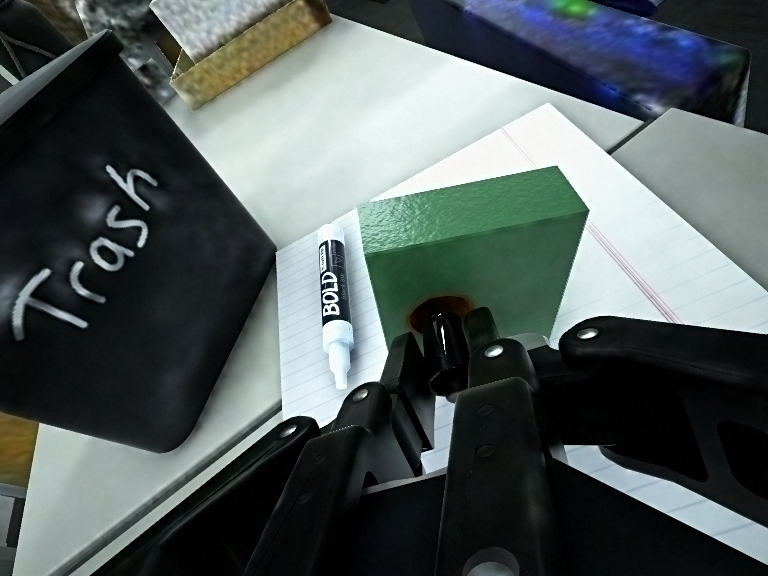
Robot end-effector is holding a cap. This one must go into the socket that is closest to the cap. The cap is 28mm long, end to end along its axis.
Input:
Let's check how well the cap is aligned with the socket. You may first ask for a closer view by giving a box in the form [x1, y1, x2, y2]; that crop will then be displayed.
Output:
[360, 260, 540, 440]
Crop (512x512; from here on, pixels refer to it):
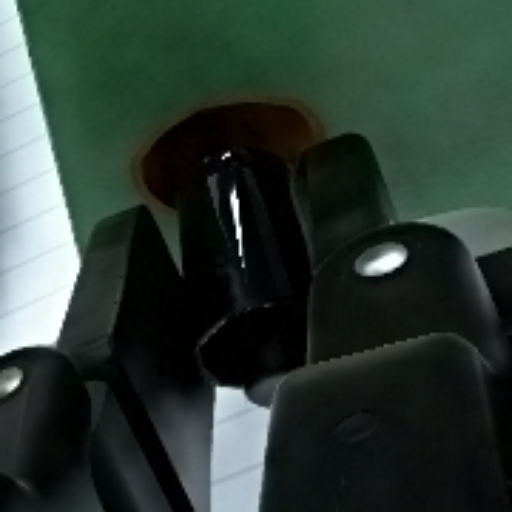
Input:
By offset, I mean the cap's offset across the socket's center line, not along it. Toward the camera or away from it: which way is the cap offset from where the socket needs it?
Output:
Away
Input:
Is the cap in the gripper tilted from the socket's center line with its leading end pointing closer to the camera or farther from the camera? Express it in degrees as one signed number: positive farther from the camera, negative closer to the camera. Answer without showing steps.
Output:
4.2
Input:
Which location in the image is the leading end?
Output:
(234, 186)
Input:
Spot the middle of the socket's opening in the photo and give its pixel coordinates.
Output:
(229, 160)
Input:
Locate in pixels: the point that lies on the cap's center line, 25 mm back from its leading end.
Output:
(279, 364)
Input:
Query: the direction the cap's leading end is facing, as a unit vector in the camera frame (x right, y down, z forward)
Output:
[-0.09, -0.71, 0.70]
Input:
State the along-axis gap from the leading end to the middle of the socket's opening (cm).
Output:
0.2 cm
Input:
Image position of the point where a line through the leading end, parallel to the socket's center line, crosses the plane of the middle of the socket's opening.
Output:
(230, 172)
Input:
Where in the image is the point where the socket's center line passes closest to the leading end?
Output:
(233, 173)
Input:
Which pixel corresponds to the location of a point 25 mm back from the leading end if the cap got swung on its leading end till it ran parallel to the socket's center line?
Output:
(286, 371)
